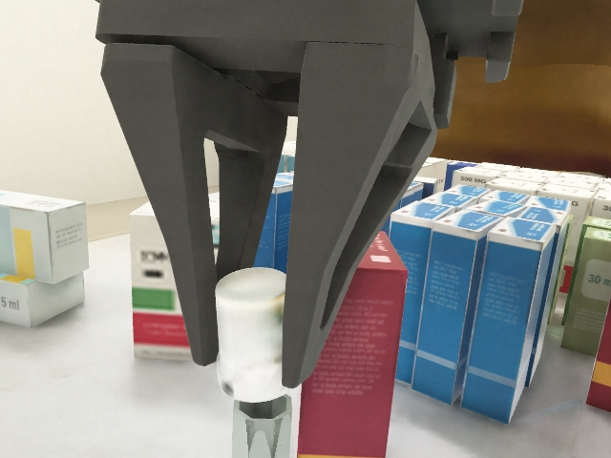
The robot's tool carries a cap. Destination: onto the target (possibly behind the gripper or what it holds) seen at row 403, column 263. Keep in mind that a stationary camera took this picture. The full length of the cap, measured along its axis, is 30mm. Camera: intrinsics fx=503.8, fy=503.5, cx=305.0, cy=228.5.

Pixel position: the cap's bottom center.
(260, 376)
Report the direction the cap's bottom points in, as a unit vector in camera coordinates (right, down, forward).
[0.02, 0.90, 0.44]
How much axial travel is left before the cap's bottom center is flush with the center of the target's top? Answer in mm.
10.3 mm
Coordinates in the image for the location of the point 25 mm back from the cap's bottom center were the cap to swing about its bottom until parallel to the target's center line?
(263, 291)
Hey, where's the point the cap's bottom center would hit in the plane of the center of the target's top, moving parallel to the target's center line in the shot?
(258, 409)
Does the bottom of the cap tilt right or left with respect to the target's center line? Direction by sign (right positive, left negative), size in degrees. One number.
5.2
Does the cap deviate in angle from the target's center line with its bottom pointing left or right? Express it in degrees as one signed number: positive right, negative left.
5.2
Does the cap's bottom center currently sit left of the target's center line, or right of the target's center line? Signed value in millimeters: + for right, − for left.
-1.1
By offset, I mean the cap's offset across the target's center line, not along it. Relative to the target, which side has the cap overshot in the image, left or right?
Left
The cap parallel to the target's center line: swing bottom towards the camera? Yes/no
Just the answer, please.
yes
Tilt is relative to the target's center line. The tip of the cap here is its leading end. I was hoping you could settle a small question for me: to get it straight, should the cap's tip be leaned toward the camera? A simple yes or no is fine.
Yes
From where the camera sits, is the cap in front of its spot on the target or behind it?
in front
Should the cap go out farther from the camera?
Yes
